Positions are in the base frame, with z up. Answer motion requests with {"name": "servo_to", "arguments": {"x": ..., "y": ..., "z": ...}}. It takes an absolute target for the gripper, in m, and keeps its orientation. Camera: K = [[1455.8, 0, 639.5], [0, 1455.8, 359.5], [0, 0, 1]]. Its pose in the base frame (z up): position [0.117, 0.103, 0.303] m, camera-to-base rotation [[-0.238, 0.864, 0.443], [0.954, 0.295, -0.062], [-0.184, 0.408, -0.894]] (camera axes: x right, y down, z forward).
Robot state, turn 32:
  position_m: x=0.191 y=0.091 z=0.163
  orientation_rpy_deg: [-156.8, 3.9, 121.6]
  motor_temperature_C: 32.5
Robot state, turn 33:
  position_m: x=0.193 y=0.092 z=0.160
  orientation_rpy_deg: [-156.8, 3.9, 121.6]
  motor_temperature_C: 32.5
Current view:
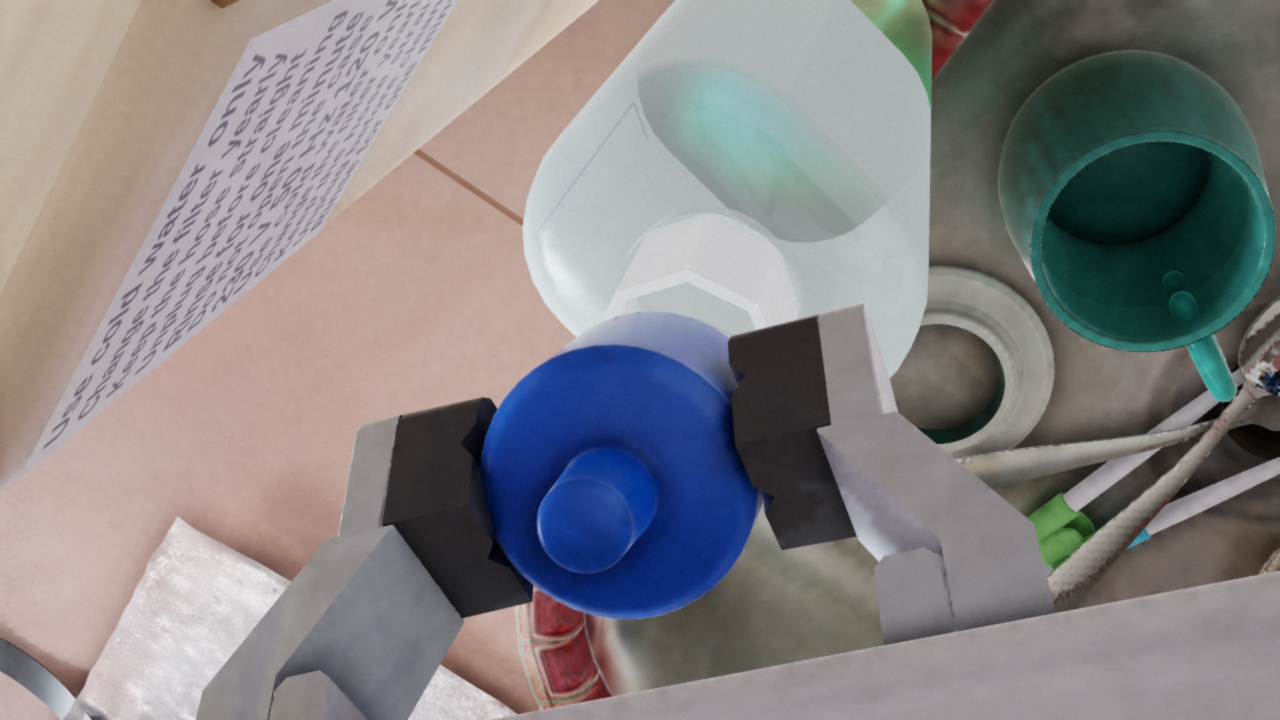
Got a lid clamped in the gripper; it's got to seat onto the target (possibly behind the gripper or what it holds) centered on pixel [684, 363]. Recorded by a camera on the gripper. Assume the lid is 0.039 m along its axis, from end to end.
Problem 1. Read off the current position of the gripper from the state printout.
x=0.193 y=0.092 z=0.160

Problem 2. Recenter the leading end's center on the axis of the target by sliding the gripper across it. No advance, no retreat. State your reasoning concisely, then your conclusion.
Now at x=0.193 y=0.092 z=0.160
Move by x=-0.006 y=0.001 z=0.000
x: 0.193 - 0.006 = 0.187
y: 0.092 + 0.001 = 0.093
z: 0.160 + 0.000 = 0.160
So: {"name": "servo_to", "arguments": {"x": 0.187, "y": 0.093, "z": 0.160}}

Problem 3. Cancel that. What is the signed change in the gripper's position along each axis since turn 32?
x=0.002 y=0.001 z=-0.003
